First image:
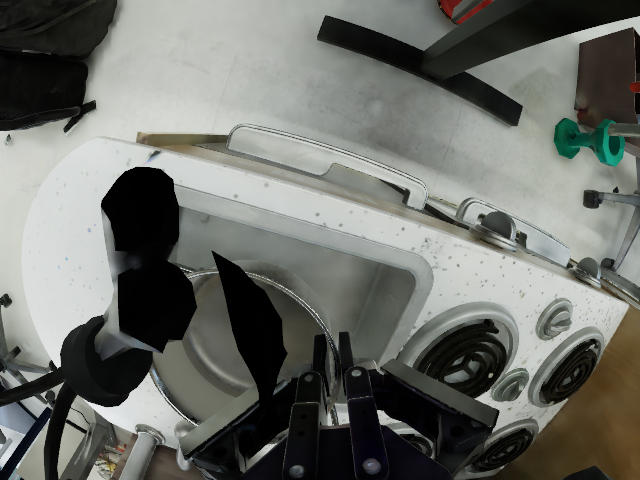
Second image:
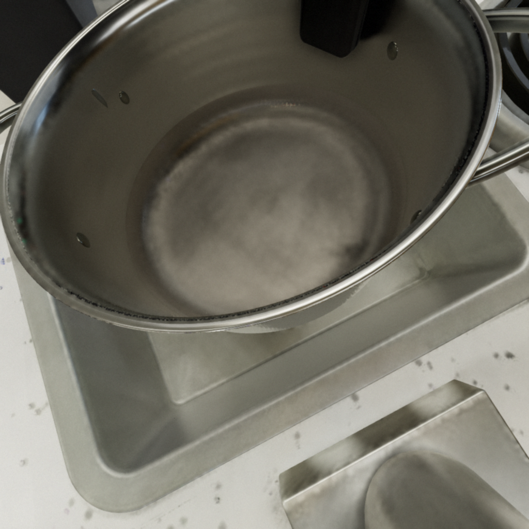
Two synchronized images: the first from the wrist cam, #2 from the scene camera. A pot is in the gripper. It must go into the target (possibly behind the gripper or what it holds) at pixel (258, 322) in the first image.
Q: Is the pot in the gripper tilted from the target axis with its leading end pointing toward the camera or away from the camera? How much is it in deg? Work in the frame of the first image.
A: away, 10 deg
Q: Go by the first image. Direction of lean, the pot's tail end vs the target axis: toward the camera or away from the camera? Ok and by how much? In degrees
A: toward, 10 deg
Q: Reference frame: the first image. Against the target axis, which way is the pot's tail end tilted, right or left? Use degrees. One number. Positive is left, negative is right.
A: 6
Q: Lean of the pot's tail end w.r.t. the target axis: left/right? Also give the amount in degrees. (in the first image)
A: left, 6 deg
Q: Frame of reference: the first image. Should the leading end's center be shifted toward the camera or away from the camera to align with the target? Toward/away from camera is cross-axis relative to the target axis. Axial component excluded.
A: away
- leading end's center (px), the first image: (255, 331)
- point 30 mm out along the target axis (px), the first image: (252, 344)
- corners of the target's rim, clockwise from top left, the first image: (143, 195), (422, 274), (353, 406), (138, 349)
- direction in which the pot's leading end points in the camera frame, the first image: [0.03, -0.13, 0.99]
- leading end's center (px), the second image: (260, 206)
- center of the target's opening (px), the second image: (263, 220)
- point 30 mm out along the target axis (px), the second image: (260, 192)
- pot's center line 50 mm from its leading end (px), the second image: (226, 117)
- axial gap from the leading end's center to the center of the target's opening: 14 mm
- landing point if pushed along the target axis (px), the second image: (261, 218)
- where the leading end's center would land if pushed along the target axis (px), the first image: (258, 321)
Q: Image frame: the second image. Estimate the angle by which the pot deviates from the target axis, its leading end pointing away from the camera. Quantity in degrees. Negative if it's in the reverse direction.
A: -7
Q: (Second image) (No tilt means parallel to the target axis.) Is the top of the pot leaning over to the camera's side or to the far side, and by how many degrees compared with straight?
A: To the far side, 7 degrees.
